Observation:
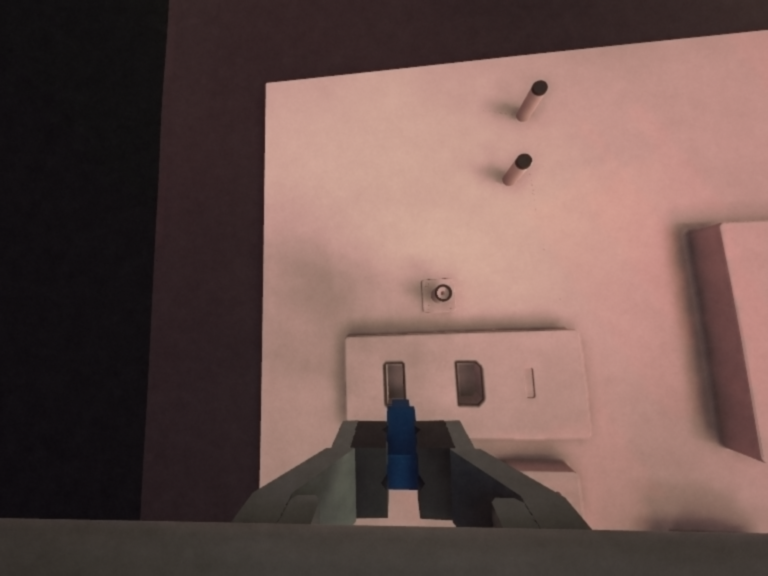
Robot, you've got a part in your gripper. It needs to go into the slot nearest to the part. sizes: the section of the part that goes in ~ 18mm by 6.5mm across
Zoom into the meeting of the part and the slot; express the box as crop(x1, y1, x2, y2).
crop(300, 340, 470, 510)
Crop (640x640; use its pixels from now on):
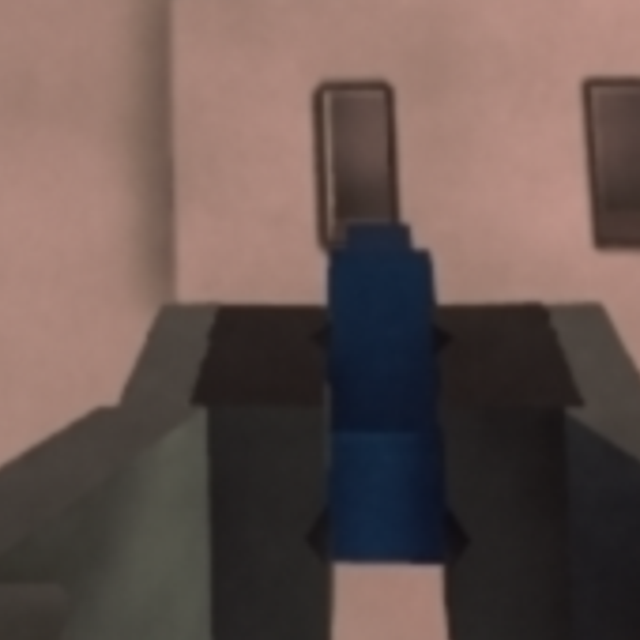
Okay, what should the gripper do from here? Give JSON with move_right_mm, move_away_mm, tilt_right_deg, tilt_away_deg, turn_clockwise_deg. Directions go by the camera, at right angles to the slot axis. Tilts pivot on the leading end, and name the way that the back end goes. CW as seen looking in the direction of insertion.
{"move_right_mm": -3.8, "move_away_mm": -5.3, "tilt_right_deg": -2, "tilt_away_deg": -4, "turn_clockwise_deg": 0}
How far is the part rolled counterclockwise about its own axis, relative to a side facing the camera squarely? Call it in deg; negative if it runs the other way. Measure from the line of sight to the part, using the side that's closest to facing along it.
0
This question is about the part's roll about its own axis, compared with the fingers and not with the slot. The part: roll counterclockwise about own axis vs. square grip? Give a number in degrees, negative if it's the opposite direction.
+1
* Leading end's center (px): (382,311)
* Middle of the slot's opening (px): (357,167)
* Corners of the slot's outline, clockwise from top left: (322,91), (385,89), (393,245), (328,246)
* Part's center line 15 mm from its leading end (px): (386,404)
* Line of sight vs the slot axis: 16°
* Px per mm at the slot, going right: 7.5
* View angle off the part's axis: 27°
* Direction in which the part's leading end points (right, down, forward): [0.05, 0.02, 1.00]
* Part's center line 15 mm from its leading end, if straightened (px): (381,389)
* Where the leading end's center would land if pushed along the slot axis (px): (383,211)
